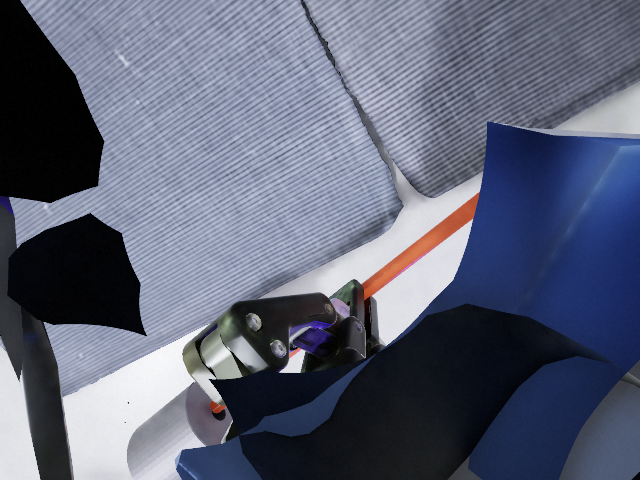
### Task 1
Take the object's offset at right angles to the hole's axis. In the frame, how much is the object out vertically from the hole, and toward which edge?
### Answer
4 mm, toward the top edge
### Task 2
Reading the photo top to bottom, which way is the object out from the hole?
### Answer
Toward the top
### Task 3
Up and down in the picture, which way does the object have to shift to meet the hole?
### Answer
Down
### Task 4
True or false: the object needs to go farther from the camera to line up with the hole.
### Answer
True
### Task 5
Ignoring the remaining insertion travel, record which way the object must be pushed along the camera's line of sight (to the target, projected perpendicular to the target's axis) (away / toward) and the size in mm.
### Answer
Away, 2 mm
